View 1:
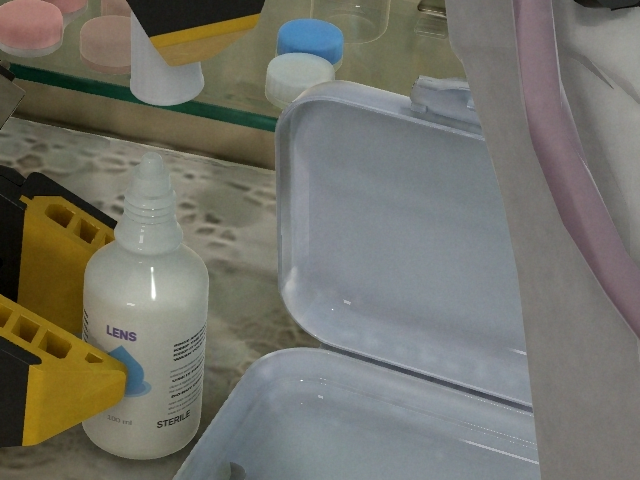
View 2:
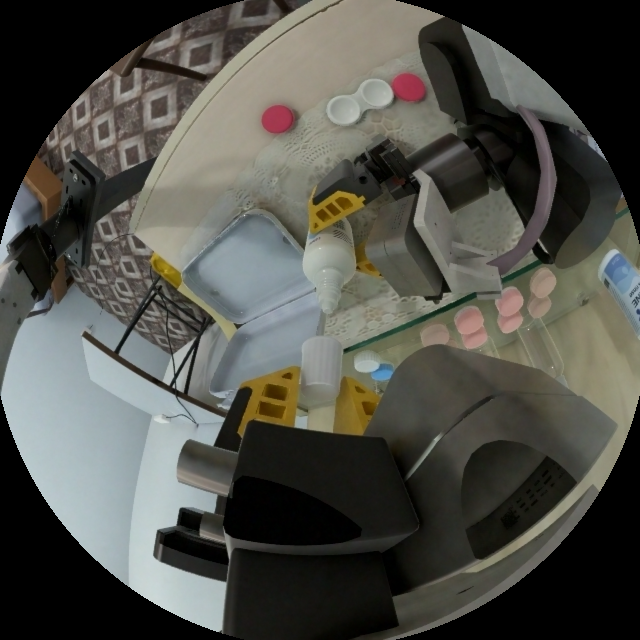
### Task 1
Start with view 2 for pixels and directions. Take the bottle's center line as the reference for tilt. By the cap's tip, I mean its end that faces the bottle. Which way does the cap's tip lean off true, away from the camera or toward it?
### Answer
Away
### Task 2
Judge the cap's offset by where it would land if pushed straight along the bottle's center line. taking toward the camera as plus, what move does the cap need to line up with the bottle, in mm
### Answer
+4 mm
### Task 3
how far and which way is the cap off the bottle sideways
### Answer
2 mm left
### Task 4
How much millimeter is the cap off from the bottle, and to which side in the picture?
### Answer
2 mm to the left
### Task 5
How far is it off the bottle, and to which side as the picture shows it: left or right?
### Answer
2 mm to the left
